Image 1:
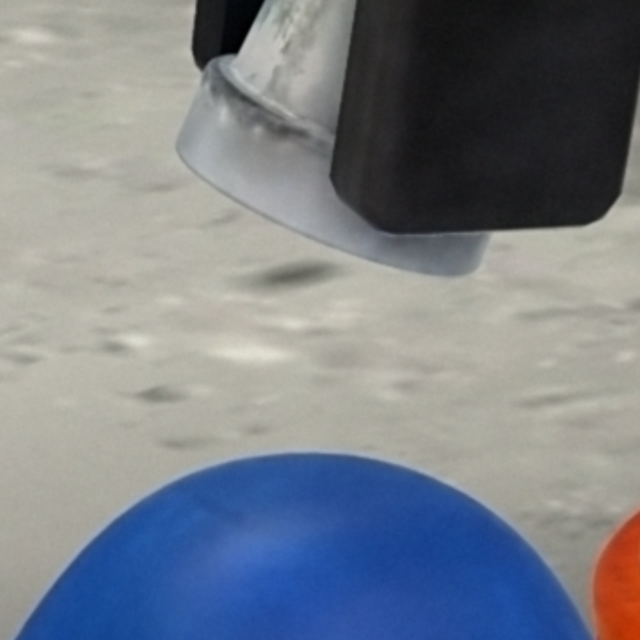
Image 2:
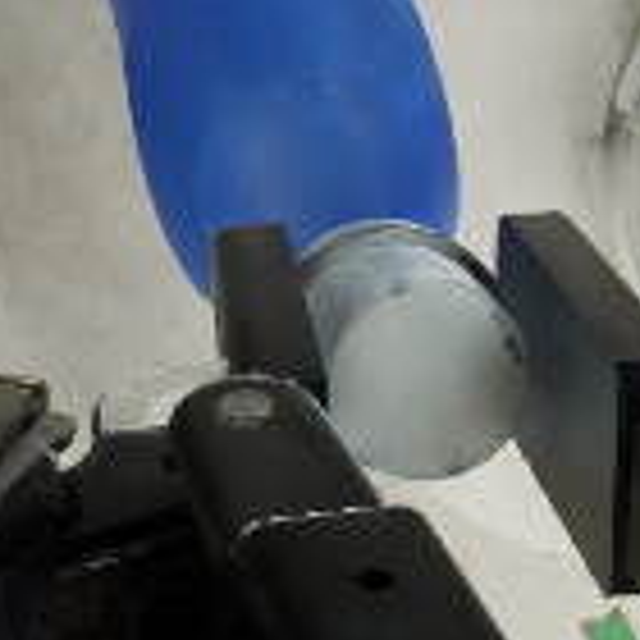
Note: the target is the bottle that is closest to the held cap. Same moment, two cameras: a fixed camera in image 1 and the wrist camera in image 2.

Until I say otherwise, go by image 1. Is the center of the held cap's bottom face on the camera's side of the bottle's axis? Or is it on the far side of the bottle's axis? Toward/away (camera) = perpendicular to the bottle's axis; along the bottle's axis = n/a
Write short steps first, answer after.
Image 1: leading end at (325, 207), bottle at (292, 478)
Image 2: leading end at (378, 337), bottle at (317, 237)
Let g be the gap along the axis, d the offset away from image 1's camera, and s the offset to the right in image 1
s ≈ 1.6 mm
In image 1 it looks 21.0 mm out along the axis: 0.93 g + 0.38 d = 21.0
In image 2 it looks 3.9 mm across the axis (right is positive): -0.79 d + 0.61 s = 3.9
Solving: g = 24.1 mm, d = -3.7 mm
Answer: camera's side
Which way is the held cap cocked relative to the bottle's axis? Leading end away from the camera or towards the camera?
towards
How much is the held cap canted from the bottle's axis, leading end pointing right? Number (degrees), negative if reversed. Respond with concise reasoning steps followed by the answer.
Leading end at (325, 207)
10 mm back along its center line: (374, 90)
If it were straight, that would be at (331, 84)
The difference has a component of 43.1 px right
At about 13.04 px/mm, that's 43.1 / 13.04 = 3.3 mm
Its tail end leans asin(3.3 / 10) = 19° that way, so its leading end points left
Answer: -19
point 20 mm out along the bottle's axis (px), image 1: (304, 241)
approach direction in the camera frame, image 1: [-0.05, 0.93, 0.36]
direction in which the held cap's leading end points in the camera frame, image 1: [-0.38, 0.89, 0.24]
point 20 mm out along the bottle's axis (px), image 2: (335, 318)
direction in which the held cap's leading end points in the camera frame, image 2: [0.01, -0.10, 0.99]
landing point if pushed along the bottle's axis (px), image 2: (351, 237)
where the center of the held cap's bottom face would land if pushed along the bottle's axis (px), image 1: (311, 497)
